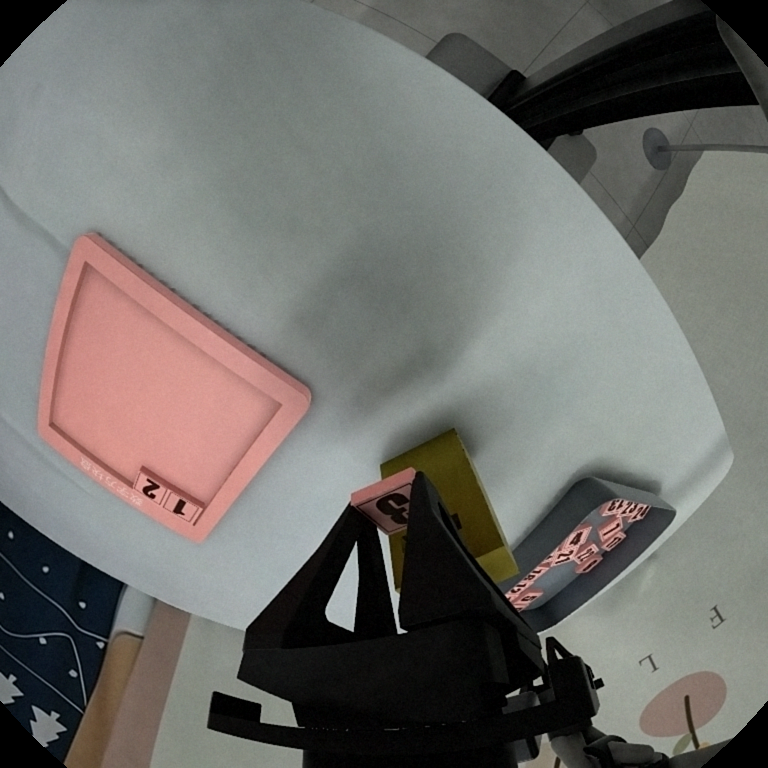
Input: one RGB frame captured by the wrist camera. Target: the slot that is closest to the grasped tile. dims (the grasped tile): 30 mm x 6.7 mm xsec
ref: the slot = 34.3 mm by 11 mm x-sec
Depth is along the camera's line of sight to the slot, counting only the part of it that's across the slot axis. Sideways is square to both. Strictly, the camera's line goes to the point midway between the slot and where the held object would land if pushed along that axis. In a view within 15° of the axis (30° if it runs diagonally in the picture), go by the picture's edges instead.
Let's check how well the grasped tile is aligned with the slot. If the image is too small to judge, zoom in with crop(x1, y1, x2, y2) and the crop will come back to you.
crop(350, 430, 510, 590)
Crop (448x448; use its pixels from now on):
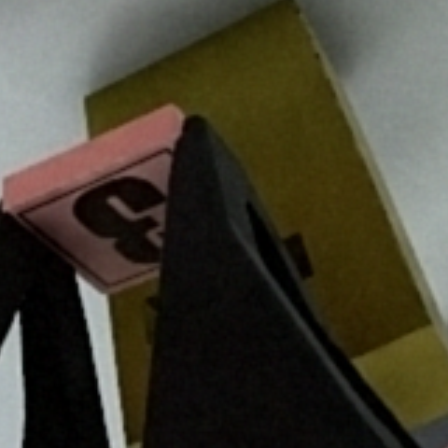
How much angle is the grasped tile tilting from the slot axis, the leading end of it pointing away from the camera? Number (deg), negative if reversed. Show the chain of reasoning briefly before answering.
If it were straight, the grasped tile would be seen about 43° from end-on
It's seen about 40° from end-on
Its back end leans 43 - 40 = 3° toward the camera, so its leading end points away from the camera
So: 3
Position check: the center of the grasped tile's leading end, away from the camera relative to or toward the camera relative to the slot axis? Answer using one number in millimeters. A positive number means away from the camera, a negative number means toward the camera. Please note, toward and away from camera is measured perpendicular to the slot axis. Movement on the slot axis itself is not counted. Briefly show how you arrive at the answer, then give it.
Leading end at (180, 250), slot at (224, 289)
Gap along the axis ≈ 25.2 mm
Pushed straight in, it lands at (240, 318)
Its miss has a component of 32.7 px toward the camera
Scale that way ≈ 4.12 px/mm
Offset = 32.7 / 4.12 = 7.9 mm
So: -7.9
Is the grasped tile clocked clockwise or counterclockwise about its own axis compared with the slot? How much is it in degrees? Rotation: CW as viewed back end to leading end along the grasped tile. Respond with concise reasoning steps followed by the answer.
Across its leading end, its midline runs from (102, 280) to (262, 216)
Matched to the slot, that would run from (103, 285) to (261, 211)
So it's rolled about 4° clockwise
So: 4° clockwise
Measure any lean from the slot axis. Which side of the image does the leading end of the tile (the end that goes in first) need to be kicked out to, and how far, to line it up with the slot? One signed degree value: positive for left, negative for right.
4°
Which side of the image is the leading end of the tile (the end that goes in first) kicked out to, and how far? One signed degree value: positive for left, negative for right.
-4°
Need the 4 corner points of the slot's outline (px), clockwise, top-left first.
(140, 300), (300, 231), (314, 275), (147, 345)
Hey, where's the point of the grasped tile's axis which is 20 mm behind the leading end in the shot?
(119, 192)
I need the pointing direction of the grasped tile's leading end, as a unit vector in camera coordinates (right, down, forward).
[0.52, 0.69, 0.50]
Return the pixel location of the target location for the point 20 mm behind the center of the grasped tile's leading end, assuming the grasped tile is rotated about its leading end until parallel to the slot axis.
(123, 183)
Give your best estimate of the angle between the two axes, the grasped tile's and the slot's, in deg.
5
